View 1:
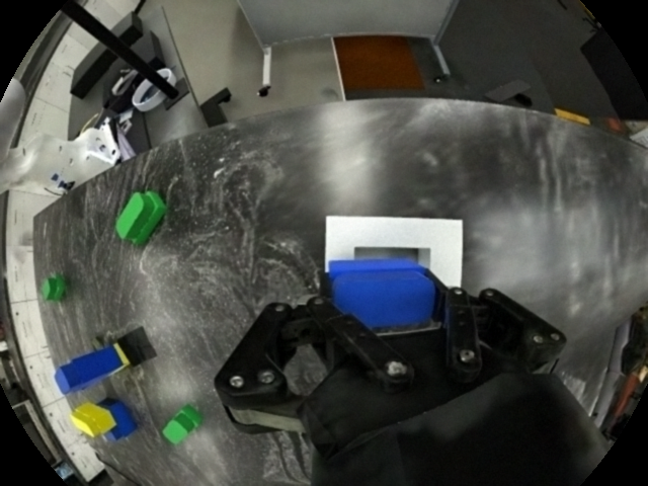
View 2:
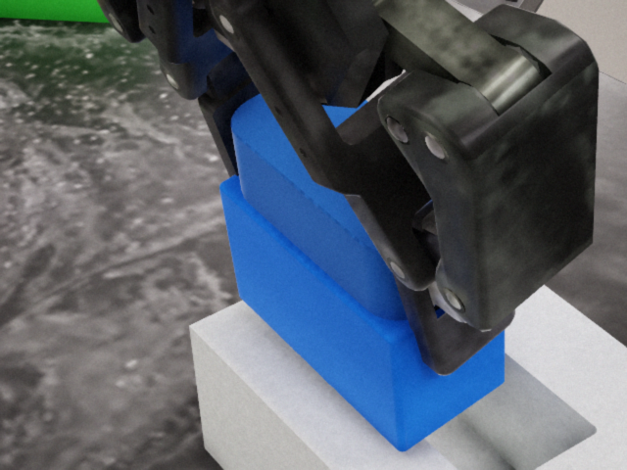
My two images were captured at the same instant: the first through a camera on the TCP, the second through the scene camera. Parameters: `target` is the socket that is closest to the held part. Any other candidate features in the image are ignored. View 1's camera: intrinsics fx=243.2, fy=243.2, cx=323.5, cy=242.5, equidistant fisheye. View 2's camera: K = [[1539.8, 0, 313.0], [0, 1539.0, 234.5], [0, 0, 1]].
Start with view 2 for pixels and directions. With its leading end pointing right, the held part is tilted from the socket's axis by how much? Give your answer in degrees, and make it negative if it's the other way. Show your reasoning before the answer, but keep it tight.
Leading end at (367, 336)
30 mm back along its center line: (359, 249)
If it were straight, that would be at (364, 237)
The difference has a component of 4.9 px left
At about 4.47 px/mm, that's 4.9 / 4.47 = 1.1 mm
Its rear end leans asin(1.1 / 30) = 2° that way, so its leading end points right
Final answer: 2

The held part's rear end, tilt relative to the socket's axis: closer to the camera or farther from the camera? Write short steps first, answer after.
Leading end at (367, 336)
30 mm back along its center line: (359, 249)
If it were straight, that would be at (364, 237)
The difference has a component of 11.6 px closer to the camera
At about 2.79 px/mm, that's 11.6 / 2.79 = 4.2 mm
Its rear end leans asin(4.2 / 30) = 8° that way, so its leading end points farther from the camera
Final answer: closer

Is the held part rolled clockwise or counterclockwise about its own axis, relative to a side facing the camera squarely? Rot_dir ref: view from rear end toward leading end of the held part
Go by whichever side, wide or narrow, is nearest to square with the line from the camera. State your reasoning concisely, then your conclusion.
Across its leading end, its midline runs from (314, 370) to (418, 303)
Square to the camera, that would run from (301, 342) to (433, 330)
So it's rolled about 35° counterclockwise
Final answer: counterclockwise

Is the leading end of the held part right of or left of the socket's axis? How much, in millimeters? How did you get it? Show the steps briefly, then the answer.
Leading end at (367, 336), socket at (452, 382)
Gap along the axis ≈ 4.9 mm
Pushed straight in, it lands at (367, 351)
Its miss has a component of 83.8 px left
Scale that way ≈ 4.26 px/mm
Offset = 83.8 / 4.26 = 19.7 mm
Final answer: left, 19.7 mm

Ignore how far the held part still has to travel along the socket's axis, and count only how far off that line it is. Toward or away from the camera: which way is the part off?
Away from the camera

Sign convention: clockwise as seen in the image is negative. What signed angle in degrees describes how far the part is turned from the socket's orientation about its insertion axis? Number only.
2
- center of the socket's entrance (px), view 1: (393, 267)
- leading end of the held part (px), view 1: (368, 279)
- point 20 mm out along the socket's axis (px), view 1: (398, 269)
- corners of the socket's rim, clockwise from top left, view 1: (354, 246), (430, 247), (429, 286), (353, 286)
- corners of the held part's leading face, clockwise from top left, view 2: (236, 295), (337, 232), (507, 381), (401, 455)
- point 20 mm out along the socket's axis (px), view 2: (452, 317)
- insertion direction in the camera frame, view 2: [0.05, 0.79, 0.62]
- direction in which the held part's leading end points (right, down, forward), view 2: [0.09, 0.69, 0.72]
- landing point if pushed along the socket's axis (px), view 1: (368, 278)
